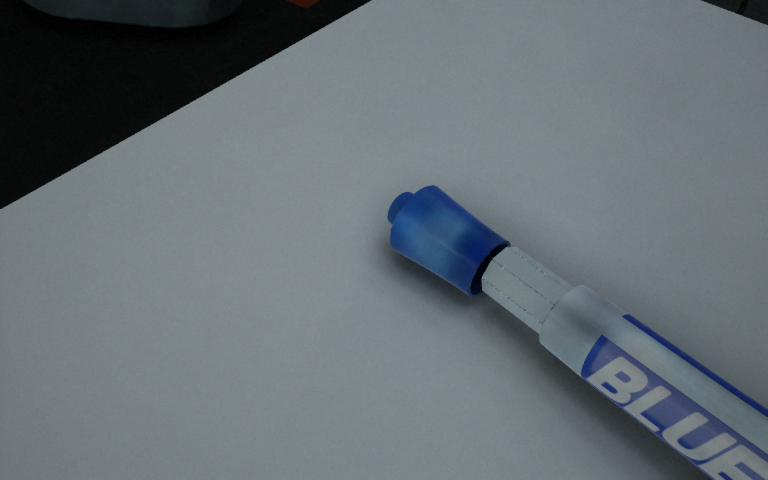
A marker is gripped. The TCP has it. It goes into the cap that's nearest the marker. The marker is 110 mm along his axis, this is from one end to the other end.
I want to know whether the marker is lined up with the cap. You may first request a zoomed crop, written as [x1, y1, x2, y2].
[380, 160, 650, 430]
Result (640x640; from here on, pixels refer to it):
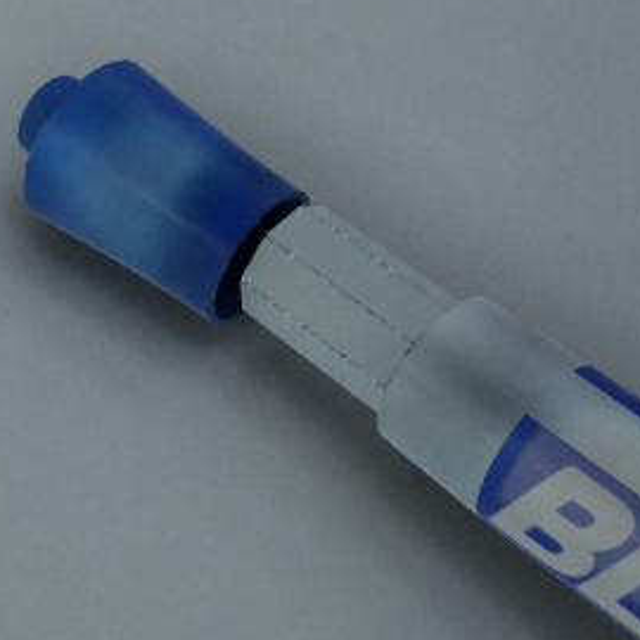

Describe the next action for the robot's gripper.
Swing the marker's tail end 6 deg farther from the camera, pivoting on its leading end. Move the marker 1 mm down in the image. Then slide it straight in.
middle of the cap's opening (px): [260, 259]
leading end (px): [283, 258]
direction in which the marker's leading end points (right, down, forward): [-0.66, -0.52, 0.53]
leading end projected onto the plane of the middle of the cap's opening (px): [266, 246]
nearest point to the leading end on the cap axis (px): [277, 270]
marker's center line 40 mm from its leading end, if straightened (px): [638, 501]
